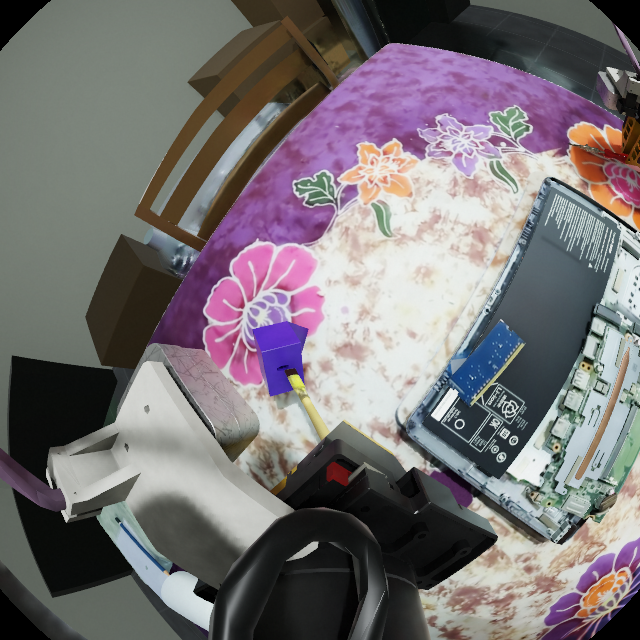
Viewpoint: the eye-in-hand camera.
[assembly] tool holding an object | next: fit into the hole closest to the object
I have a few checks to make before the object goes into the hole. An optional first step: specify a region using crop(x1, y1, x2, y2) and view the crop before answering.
crop(240, 330, 340, 430)
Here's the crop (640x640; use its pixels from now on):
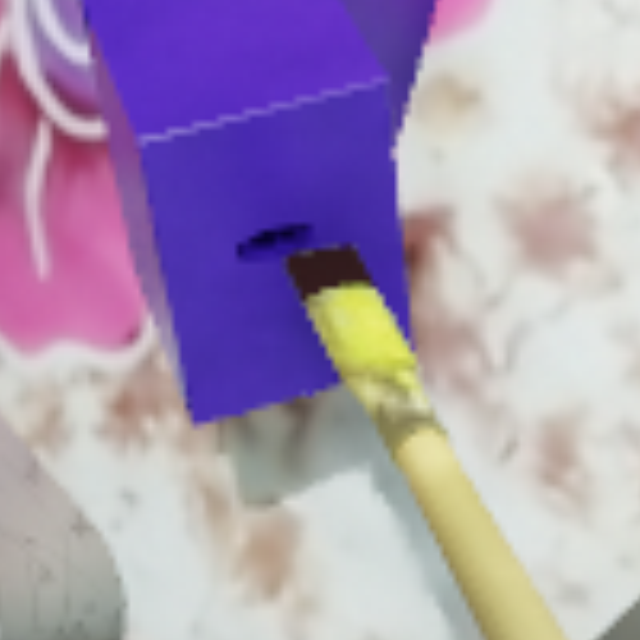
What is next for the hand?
Shift the object 4.4 mm left and 1.5 mm closer to the camera. Then guide it straight in.
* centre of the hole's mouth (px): x=275, y=243
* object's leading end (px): x=318, y=254
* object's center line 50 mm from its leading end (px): x=449, y=502
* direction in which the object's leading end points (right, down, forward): [-0.37, -0.42, 0.82]
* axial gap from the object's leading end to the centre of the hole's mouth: 4.2 mm
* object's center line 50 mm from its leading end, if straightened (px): x=452, y=507
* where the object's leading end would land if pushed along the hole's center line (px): x=308, y=236
